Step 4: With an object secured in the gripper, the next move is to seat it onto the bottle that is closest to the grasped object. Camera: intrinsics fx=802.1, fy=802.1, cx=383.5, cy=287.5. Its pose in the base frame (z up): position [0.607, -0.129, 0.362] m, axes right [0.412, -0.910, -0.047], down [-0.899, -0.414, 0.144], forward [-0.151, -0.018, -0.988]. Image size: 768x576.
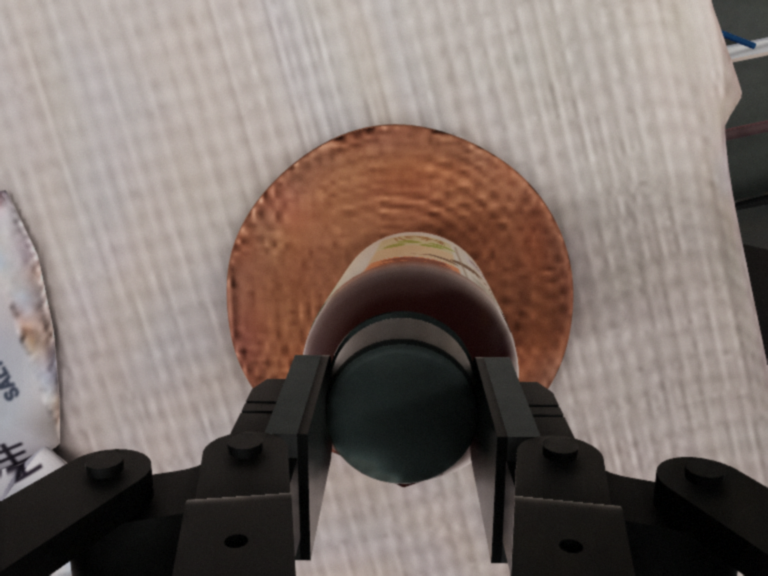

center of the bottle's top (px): [405, 434]
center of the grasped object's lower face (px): [402, 380]
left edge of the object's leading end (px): [329, 375]
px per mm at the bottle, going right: 4.6
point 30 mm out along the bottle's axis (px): [402, 488]
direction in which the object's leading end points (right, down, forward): [0.03, -0.26, 0.97]
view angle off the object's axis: 21 degrees
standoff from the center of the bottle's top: 9 mm
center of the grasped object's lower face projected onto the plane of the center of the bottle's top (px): [403, 369]
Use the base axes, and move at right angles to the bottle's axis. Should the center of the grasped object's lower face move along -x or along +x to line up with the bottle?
-x
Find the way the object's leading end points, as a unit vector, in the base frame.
[0.10, 0.06, -0.99]
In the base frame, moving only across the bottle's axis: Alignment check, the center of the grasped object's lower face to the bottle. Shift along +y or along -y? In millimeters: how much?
7 mm -y
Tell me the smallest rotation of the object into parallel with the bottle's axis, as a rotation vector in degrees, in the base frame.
[-4, 6, 0]
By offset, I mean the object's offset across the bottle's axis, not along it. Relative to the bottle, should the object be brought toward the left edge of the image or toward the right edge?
It should be brought toward the right edge.
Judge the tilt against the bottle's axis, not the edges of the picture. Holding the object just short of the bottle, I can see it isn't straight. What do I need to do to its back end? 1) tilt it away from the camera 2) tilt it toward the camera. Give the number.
2
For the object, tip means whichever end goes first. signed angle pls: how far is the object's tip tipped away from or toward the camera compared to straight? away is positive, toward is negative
-6°
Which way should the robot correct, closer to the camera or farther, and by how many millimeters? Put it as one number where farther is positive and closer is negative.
+15 mm
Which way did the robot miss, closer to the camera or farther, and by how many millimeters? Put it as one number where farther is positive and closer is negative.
-15 mm
